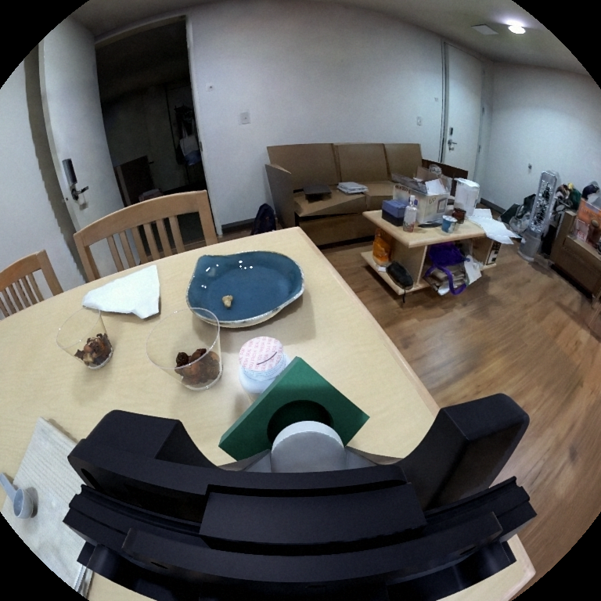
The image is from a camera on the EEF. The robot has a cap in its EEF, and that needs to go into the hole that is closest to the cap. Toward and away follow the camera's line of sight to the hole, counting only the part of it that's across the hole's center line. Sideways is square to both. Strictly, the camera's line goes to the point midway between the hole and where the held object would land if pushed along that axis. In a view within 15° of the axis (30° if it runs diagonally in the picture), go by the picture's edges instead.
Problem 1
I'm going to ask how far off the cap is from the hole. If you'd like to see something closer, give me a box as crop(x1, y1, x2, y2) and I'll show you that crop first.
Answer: crop(220, 360, 350, 490)
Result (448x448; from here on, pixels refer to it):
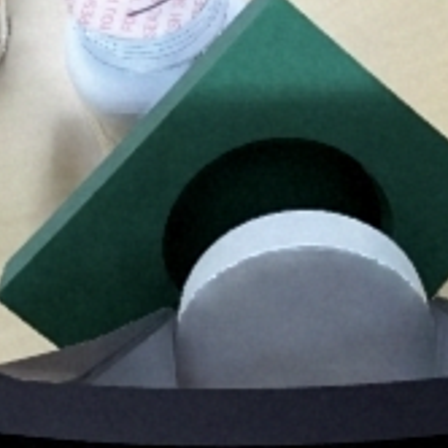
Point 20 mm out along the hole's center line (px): [301, 285]
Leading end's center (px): [303, 319]
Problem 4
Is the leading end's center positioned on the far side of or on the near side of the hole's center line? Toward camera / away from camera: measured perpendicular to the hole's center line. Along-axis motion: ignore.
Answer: Far side
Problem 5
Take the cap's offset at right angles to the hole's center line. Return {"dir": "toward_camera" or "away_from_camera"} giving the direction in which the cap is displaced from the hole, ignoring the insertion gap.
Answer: {"dir": "away_from_camera"}
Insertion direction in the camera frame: [-0.17, 0.17, 0.97]
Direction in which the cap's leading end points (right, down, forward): [0.00, 0.14, 0.99]
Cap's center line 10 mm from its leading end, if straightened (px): [314, 341]
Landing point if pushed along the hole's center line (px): [287, 289]
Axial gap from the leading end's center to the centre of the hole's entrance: 15.2 mm
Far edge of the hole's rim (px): [328, 337]
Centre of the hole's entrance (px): [281, 248]
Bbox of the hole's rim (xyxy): [162, 138, 395, 350]
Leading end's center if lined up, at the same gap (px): [296, 276]
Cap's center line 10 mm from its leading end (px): [304, 344]
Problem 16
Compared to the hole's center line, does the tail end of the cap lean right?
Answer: No
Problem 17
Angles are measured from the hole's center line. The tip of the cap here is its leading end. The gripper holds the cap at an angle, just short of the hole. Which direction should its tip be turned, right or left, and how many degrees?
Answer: Left, 9.8 degrees
